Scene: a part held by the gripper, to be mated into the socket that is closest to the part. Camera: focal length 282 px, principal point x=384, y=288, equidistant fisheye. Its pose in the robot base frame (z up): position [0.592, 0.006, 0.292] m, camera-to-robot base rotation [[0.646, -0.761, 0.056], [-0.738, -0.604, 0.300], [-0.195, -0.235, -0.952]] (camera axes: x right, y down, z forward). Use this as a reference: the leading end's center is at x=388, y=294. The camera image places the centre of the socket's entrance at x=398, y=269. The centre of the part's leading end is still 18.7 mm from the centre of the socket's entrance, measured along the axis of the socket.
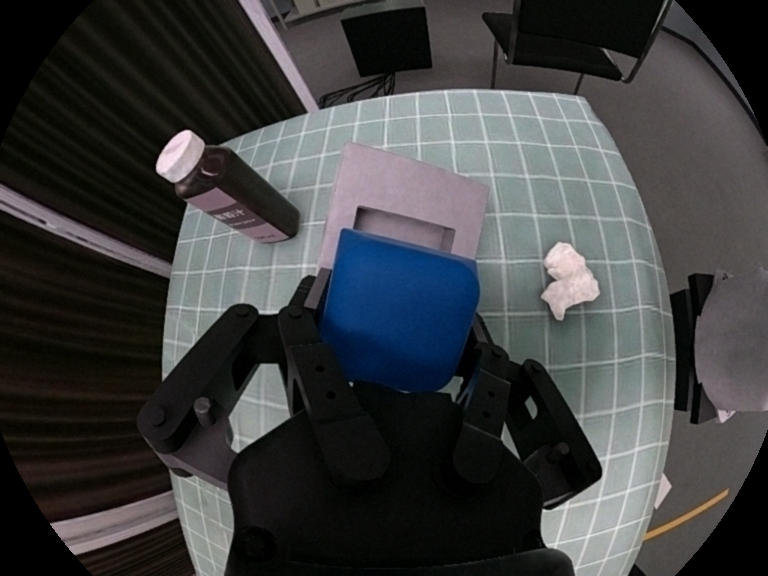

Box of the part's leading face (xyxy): [324, 227, 454, 353]
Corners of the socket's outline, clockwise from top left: x=357, y=204, x=456, y=229, x=433, y=325, x=336, y=313
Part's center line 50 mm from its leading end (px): x=399, y=322
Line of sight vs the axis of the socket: 21°
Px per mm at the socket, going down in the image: 1.5
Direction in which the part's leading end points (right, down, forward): [-0.07, -0.20, 0.98]
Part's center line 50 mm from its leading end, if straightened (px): x=423, y=324
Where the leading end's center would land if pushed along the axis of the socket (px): x=380, y=287
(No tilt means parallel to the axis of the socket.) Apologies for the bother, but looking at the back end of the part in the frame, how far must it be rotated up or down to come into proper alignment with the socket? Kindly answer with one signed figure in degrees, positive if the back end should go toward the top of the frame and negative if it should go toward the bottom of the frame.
-2°
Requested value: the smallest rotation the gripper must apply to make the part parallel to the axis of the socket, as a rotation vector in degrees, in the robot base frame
[10, 5, 5]
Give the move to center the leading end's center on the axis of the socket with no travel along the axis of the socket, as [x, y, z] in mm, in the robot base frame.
[16.3, -1.7, -0.2]
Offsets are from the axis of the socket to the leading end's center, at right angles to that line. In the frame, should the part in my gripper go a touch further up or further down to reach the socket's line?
up
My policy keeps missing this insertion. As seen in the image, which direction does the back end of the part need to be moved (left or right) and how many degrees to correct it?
Right, 12 degrees
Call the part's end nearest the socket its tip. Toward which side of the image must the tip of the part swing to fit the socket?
Left
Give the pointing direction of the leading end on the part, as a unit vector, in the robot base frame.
[0.17, 0.47, -0.87]
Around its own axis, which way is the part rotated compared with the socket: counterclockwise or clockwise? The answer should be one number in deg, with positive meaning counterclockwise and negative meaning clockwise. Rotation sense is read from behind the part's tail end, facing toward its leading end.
-1
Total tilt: 12°
